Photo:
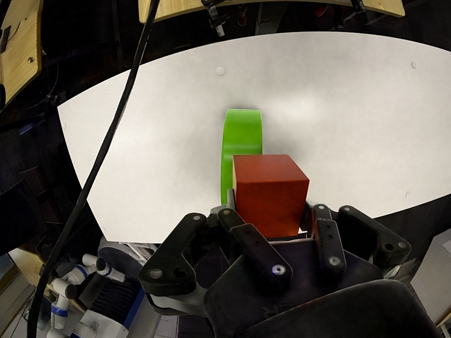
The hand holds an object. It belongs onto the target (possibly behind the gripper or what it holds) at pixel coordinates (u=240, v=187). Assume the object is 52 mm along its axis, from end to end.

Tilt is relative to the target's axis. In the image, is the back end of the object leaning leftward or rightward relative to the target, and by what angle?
Rightward, 7°
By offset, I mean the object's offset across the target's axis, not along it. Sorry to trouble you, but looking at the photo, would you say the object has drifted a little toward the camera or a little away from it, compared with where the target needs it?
toward
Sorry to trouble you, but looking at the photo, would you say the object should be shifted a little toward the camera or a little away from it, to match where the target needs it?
away
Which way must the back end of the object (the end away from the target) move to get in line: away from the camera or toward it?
Toward it
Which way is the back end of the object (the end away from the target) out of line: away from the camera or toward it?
Away from the camera
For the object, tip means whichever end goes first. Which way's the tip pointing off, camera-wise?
Toward the camera.
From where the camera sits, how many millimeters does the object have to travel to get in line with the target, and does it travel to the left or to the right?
19 mm, to the left
